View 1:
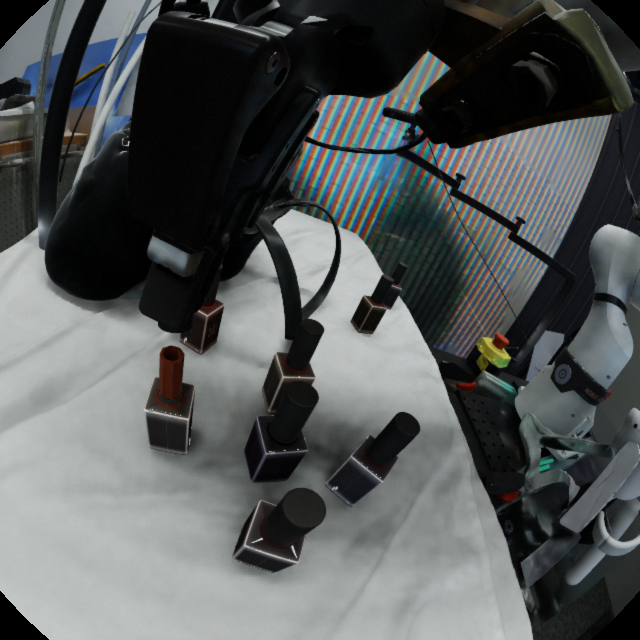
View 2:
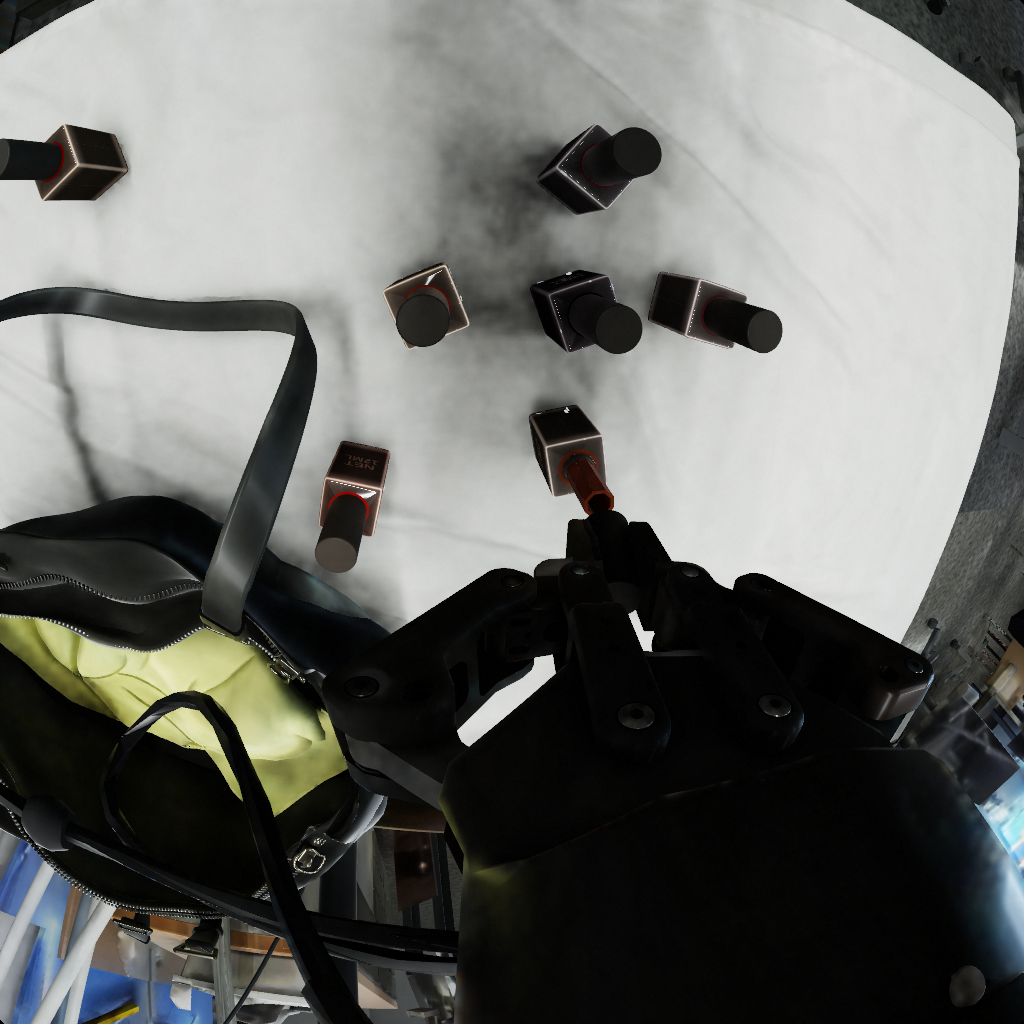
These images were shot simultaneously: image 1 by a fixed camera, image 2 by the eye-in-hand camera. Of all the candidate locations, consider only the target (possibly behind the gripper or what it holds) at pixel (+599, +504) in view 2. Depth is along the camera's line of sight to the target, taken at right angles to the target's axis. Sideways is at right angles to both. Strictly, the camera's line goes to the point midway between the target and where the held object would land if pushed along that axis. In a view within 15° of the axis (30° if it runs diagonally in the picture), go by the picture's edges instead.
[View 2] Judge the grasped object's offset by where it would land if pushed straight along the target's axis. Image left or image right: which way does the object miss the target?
Image left

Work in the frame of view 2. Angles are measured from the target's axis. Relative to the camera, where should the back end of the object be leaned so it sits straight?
Toward the camera

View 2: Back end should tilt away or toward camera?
toward

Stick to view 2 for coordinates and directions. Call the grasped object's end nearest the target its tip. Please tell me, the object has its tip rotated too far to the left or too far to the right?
Too far to the right.

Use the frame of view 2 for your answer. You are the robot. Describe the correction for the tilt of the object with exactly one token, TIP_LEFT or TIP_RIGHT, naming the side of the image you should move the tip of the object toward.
TIP_LEFT

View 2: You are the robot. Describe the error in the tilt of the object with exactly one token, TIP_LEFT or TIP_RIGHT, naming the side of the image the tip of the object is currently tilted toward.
TIP_RIGHT
